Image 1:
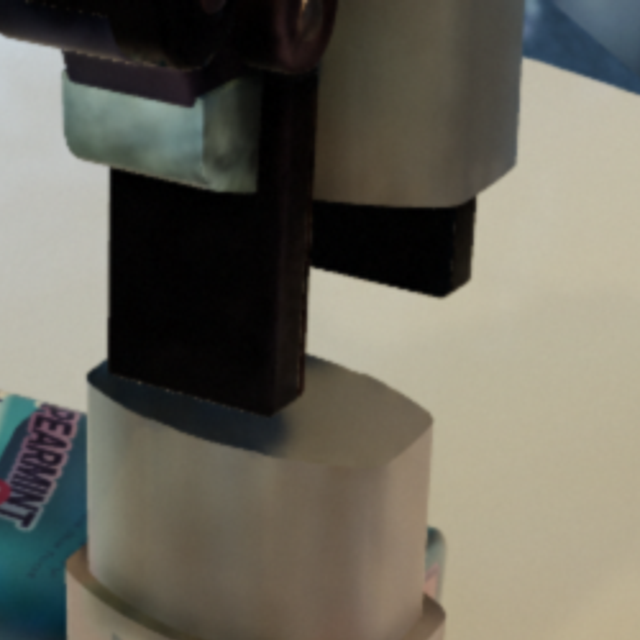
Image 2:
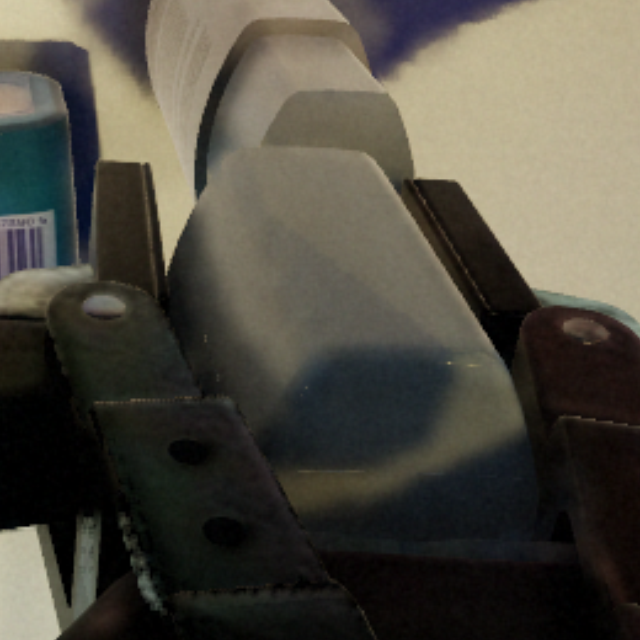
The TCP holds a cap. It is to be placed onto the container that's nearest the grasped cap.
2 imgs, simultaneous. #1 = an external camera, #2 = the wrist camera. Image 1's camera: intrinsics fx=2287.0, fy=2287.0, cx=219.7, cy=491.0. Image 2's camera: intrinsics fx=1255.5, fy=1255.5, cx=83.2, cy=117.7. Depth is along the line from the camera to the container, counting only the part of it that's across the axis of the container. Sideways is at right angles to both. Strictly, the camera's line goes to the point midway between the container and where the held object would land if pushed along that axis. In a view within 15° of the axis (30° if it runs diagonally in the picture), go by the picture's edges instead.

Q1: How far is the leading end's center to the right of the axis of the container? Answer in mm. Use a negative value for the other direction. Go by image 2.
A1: -10.6
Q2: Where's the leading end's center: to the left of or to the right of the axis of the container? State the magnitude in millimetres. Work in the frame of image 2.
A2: 10.6 mm left
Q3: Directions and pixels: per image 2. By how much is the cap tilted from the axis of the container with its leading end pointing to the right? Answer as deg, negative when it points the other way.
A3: 0.9
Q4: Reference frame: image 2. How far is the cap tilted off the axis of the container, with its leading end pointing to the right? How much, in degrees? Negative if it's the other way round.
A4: 0.9
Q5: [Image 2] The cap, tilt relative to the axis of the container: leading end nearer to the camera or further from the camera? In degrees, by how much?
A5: 1.0° nearer
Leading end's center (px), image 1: [308, 147]
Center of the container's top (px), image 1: [257, 395]
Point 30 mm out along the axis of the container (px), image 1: [263, 147]
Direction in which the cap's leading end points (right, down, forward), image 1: [0.00, 0.87, 0.49]
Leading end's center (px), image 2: [279, 322]
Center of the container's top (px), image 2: [325, 226]
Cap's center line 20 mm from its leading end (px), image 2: [315, 421]
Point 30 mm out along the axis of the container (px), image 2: [385, 335]
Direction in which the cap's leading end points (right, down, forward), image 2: [-0.04, -0.36, 0.93]
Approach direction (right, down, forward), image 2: [-0.05, -0.34, 0.94]
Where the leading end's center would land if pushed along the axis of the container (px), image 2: [242, 229]
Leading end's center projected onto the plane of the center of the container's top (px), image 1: [301, 355]
